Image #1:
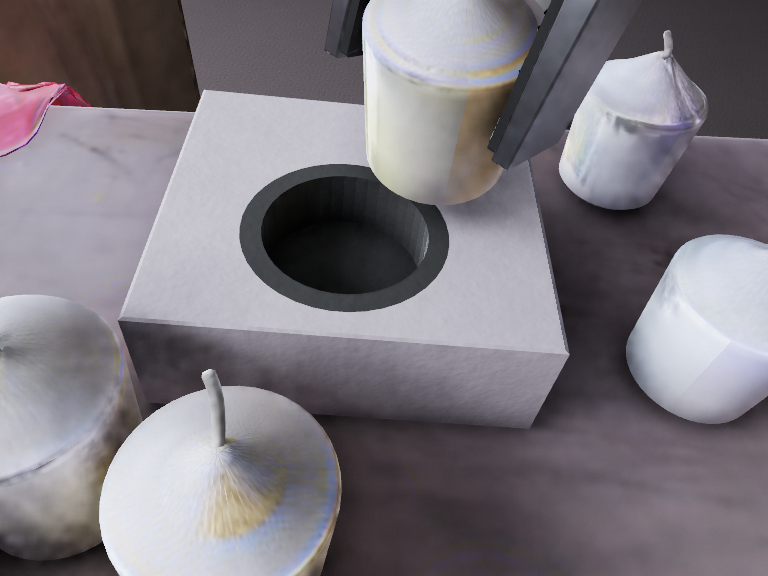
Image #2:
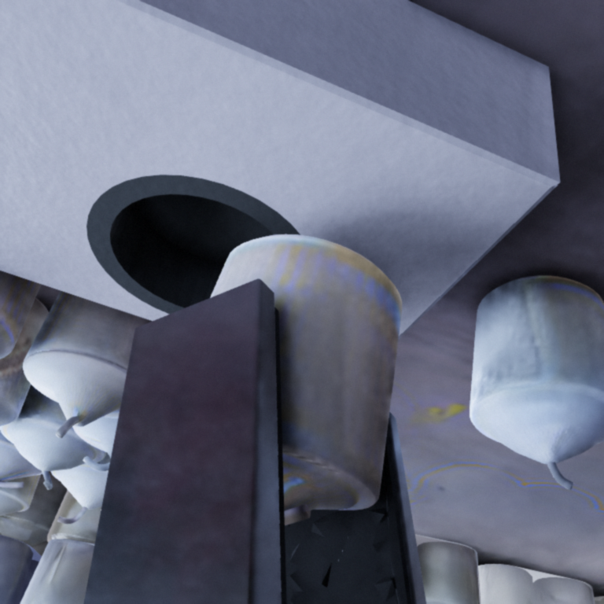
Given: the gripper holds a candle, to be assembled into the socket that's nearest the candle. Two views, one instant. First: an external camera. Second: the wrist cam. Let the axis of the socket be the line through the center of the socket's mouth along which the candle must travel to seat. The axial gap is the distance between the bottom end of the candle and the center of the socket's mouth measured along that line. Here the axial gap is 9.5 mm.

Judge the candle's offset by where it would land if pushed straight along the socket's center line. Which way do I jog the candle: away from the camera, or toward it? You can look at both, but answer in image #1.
toward
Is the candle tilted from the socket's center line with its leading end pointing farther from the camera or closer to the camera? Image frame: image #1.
Farther
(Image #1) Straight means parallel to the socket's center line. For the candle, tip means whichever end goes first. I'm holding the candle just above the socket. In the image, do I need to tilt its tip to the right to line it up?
No
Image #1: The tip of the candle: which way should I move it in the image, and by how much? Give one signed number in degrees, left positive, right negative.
2.2°
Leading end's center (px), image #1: (434, 156)
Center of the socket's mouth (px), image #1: (345, 230)
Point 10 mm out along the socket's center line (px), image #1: (348, 198)
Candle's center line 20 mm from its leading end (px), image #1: (444, 93)
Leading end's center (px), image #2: (314, 281)
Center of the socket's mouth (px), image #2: (201, 261)
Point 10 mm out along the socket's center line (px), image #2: (189, 298)
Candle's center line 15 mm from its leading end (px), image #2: (294, 351)
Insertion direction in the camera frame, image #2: [0.16, -0.80, 0.58]
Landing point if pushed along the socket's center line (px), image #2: (321, 244)
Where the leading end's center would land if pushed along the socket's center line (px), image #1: (429, 186)
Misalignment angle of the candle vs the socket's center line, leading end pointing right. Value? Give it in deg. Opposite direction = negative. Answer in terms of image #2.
4.2
